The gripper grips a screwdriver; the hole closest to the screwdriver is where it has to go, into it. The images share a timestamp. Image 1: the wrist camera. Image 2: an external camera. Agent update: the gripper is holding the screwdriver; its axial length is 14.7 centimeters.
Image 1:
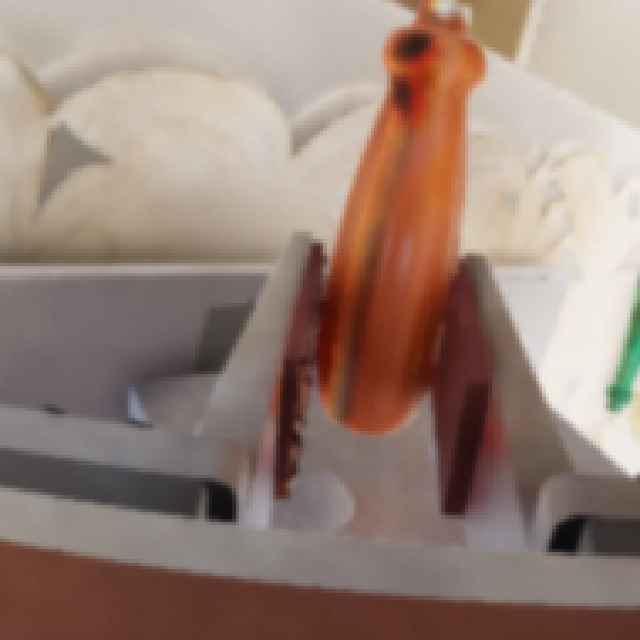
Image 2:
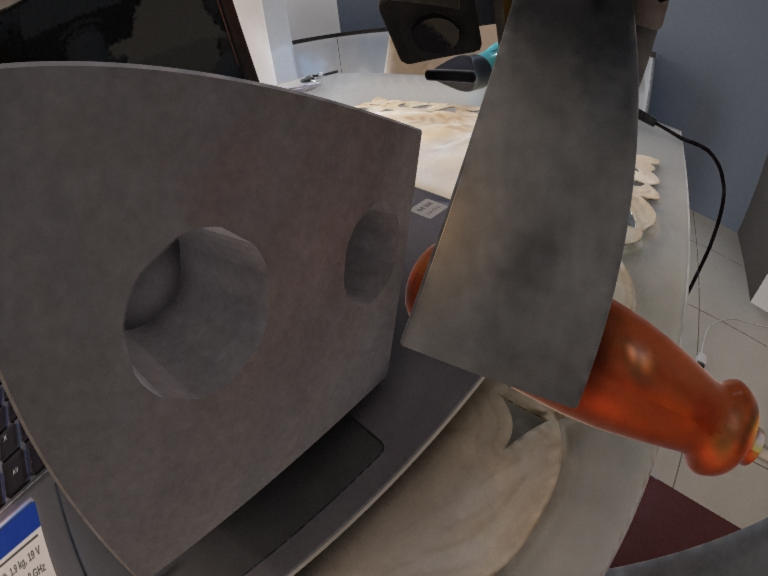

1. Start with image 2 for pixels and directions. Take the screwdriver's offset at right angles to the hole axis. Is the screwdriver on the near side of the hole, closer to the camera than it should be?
Yes
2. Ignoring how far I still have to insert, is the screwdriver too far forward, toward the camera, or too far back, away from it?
It's too far forward.
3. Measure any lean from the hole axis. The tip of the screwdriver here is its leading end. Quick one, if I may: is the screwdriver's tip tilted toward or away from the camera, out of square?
Away
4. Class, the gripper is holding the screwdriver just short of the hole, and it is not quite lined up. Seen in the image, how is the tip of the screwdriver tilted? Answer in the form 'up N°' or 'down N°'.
up 9°
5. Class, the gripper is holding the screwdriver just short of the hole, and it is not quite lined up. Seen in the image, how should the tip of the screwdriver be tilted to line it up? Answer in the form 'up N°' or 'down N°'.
down 9°
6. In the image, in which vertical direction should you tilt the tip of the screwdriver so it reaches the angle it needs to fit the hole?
Down
